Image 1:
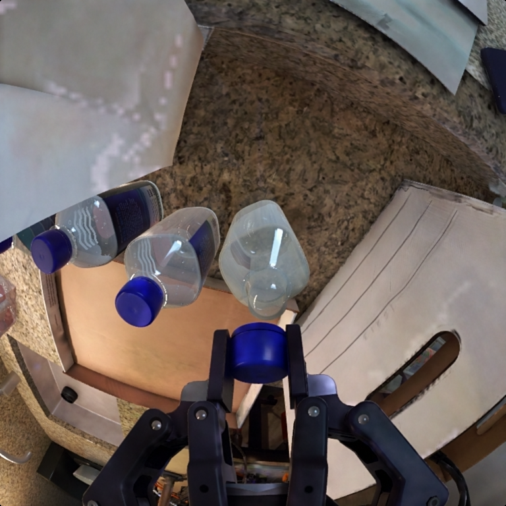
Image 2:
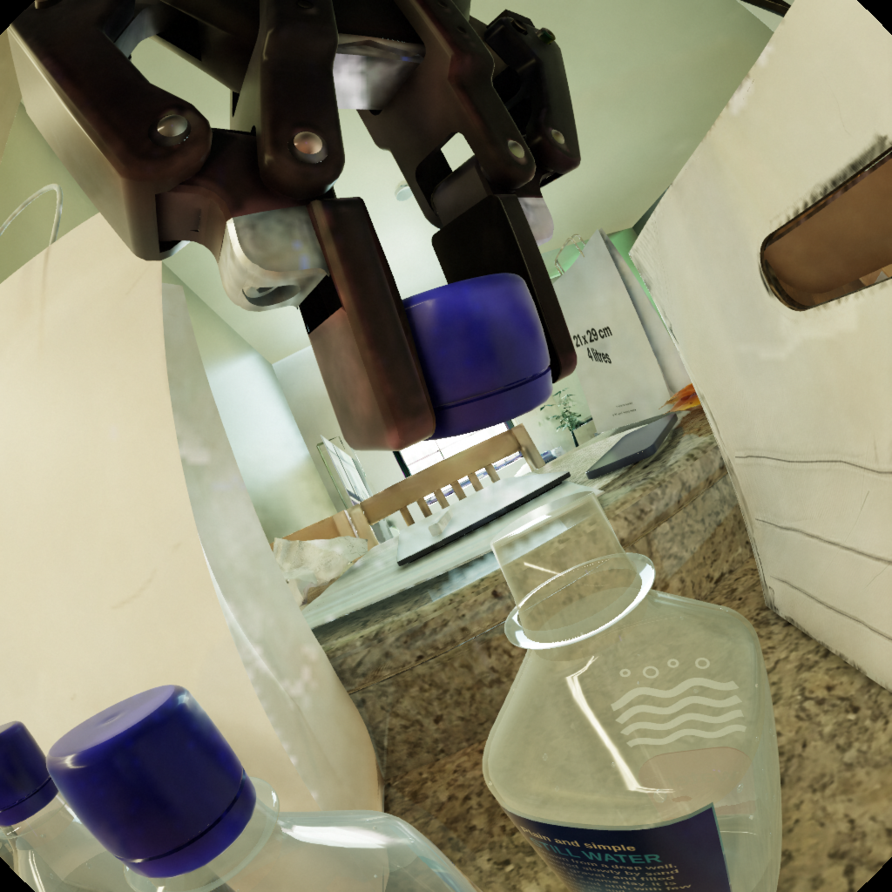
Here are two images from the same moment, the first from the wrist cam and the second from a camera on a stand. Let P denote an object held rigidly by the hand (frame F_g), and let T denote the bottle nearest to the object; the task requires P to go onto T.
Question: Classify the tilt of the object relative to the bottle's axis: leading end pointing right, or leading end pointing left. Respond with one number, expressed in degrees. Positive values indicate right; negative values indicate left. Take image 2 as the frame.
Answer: -11

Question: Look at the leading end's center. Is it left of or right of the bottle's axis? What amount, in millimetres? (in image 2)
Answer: Left, 2.1 mm

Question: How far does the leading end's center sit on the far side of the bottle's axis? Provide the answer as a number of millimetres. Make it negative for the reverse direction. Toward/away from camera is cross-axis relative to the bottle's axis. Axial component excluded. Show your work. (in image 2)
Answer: Image 2: leading end at (476, 412), bottle at (541, 518)
Image 1: leading end at (259, 336), bottle at (267, 305)
Let g be the gap along the axis, d the offset away from image 2's camera, and s the offset to the right in image 2
s ≈ -2.1 mm
In image 2 it looks 21.7 mm out along the axis: 0.98 g + 0.21 d = 21.7
In image 1 it looks 16.1 mm out along the axis: 0.55 g - 0.66 d + 0.51 s = 16.1
Solving: g = 23.5 mm, d = -6.4 mm
Answer: -6.4

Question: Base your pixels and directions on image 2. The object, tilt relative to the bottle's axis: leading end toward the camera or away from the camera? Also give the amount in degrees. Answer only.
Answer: Away, 16°

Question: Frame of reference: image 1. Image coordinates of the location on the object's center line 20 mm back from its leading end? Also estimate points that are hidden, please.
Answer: (259, 372)

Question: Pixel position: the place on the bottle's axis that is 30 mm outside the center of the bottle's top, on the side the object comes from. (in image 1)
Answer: (270, 338)

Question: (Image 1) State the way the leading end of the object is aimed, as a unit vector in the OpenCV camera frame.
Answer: [0.00, -0.65, 0.76]

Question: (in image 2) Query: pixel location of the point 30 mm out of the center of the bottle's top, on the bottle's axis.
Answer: (472, 380)

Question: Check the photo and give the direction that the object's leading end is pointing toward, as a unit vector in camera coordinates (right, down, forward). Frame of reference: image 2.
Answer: [0.29, 0.92, 0.25]

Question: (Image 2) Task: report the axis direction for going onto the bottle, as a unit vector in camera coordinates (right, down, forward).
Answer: [0.45, 0.89, -0.05]

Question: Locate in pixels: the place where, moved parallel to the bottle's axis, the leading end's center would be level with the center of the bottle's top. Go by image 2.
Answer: (534, 529)

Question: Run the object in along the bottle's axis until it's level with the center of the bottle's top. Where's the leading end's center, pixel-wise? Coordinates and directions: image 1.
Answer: (258, 311)
